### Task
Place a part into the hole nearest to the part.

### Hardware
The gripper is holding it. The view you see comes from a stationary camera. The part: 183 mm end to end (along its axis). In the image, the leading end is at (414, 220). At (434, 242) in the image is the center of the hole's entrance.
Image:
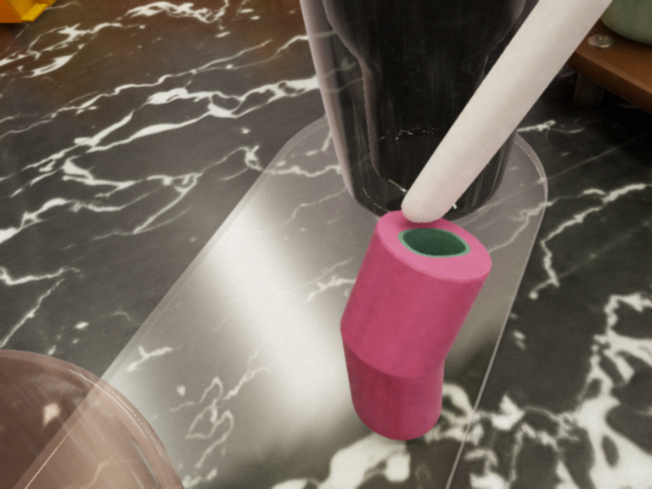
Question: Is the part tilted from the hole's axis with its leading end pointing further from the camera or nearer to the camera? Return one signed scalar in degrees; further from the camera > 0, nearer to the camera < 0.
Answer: 5
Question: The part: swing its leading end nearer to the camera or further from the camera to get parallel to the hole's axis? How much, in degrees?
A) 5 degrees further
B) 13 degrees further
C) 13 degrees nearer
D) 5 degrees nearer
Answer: D
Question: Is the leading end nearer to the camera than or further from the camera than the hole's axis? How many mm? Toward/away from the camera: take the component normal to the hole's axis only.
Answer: 3.9 mm further
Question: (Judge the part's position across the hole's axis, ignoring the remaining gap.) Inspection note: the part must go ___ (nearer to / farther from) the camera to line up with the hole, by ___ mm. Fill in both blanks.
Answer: Nearer to, 3.9 mm
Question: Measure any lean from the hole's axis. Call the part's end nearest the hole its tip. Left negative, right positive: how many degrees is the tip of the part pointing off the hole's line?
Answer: -12°
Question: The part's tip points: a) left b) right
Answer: a
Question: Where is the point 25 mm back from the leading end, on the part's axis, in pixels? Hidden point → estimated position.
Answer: (473, 140)
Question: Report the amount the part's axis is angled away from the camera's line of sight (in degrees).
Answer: 60
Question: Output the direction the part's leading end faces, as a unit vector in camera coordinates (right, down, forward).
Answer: [-0.43, 0.68, 0.60]
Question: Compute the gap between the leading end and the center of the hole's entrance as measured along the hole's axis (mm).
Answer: 1.5
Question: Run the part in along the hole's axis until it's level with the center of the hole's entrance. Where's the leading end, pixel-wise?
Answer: (412, 225)
